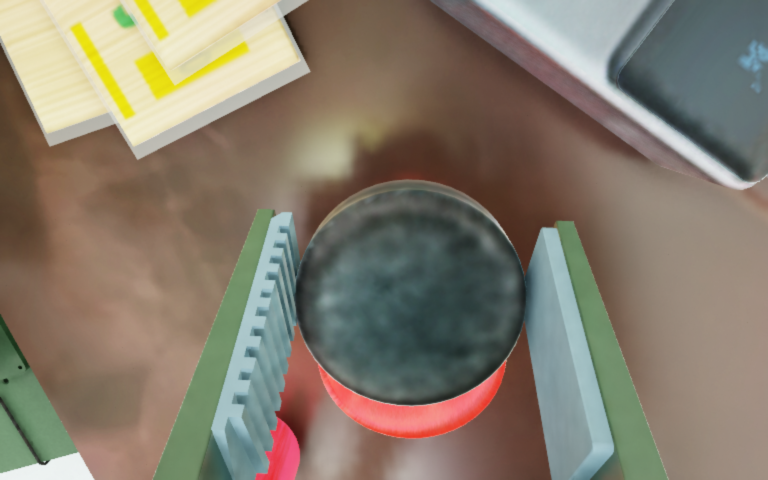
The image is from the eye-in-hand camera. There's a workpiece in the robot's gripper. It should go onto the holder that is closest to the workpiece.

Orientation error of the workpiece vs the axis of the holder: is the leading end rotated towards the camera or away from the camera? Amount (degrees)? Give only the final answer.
Away, 1 degree
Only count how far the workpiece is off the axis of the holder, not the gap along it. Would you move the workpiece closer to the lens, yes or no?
No
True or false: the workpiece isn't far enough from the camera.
True
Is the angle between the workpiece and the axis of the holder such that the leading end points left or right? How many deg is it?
Left, 1 degree
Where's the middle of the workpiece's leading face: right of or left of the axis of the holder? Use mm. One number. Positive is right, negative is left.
0
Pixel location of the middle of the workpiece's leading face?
[408, 286]
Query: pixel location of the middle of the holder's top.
[410, 359]
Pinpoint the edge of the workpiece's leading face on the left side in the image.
[302, 287]
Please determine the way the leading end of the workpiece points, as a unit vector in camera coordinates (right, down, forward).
[0.04, -0.28, 0.96]
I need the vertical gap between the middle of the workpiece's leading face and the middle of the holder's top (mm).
5 mm
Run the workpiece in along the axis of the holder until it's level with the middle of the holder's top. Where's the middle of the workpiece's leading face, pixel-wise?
[408, 278]
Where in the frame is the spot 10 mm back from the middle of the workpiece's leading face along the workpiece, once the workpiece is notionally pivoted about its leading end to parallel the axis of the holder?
[409, 303]
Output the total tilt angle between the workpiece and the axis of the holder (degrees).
1 degree
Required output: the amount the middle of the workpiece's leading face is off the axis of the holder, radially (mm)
23 mm
